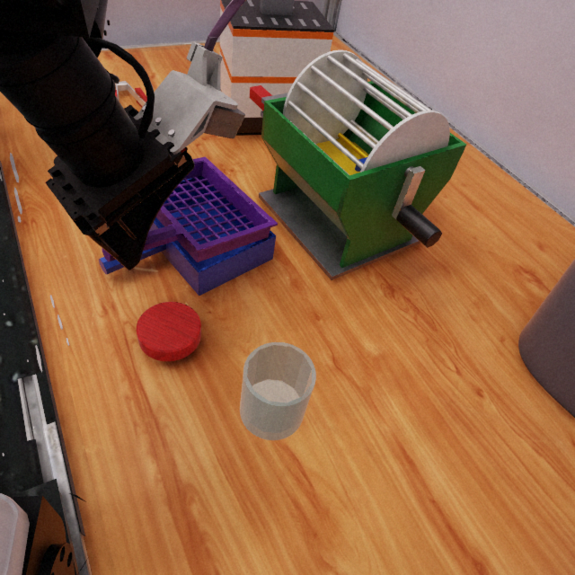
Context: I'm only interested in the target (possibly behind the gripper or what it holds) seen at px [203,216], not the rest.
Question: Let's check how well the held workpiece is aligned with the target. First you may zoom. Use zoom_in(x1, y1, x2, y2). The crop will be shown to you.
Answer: zoom_in(90, 80, 360, 350)
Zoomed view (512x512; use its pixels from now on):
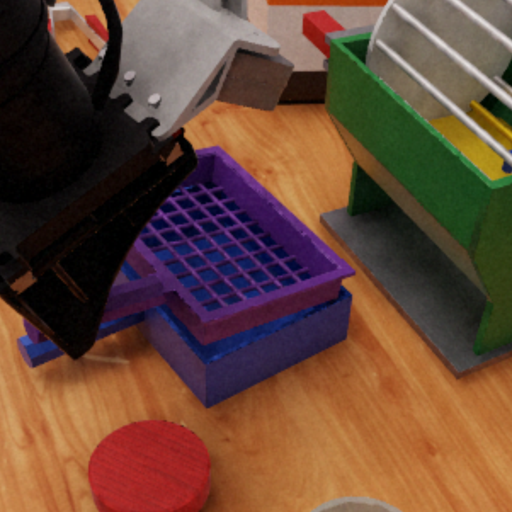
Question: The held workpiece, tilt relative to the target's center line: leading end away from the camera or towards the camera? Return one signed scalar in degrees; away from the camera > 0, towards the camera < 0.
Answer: -3.2
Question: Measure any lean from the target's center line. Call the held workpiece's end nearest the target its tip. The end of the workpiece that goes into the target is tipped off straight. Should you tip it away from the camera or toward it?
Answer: away
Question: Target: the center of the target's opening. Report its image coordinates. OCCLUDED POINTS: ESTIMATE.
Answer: (214, 258)
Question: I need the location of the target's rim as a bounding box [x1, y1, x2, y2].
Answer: [84, 176, 347, 359]
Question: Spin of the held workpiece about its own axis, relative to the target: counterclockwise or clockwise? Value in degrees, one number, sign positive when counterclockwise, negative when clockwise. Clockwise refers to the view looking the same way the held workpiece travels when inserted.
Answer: 0.5
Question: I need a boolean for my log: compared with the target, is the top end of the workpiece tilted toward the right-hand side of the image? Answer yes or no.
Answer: yes
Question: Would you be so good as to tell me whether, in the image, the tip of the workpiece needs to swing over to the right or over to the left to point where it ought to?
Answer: It needs to swing 7.1° over to the right.
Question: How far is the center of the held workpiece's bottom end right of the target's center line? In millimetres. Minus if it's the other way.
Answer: -3.4
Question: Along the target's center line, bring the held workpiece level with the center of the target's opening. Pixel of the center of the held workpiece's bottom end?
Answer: (208, 264)
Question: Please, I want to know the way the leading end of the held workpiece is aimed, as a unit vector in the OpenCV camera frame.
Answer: [-0.24, 0.69, 0.68]
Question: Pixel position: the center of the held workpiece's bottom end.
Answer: (208, 253)
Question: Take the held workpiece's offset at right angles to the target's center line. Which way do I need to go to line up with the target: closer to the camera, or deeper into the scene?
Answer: Deeper into the scene.
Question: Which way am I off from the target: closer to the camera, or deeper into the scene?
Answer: Closer to the camera.
